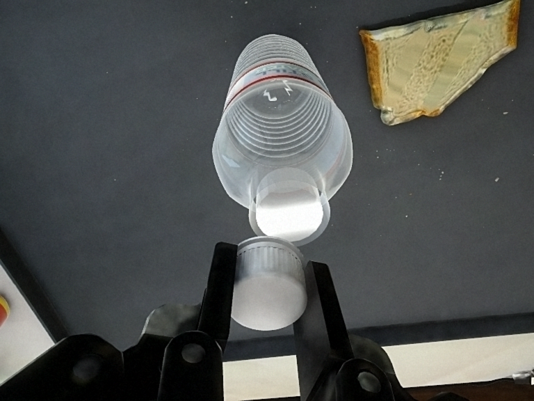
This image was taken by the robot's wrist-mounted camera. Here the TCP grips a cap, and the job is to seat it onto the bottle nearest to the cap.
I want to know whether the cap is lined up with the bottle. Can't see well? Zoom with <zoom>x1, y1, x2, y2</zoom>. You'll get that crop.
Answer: <zoom>180, 190, 360, 370</zoom>
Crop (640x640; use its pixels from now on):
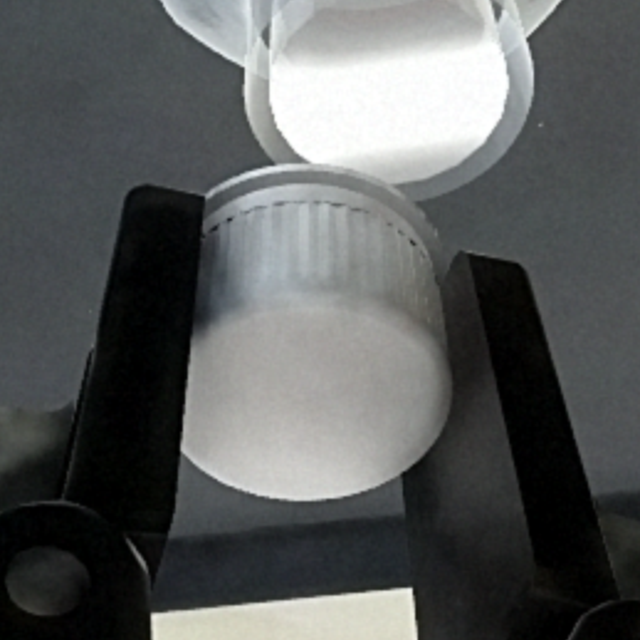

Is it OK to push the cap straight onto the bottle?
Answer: No. Move the cap 9 mm right and 16 mm toward the camera. Then push it straight on.
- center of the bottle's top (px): (388, 92)
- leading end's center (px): (303, 275)
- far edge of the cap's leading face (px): (312, 379)
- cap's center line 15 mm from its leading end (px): (305, 393)
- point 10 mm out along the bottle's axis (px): (396, 159)
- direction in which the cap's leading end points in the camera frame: [-0.01, -0.51, 0.86]
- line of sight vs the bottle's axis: 35 degrees
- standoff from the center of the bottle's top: 6 mm
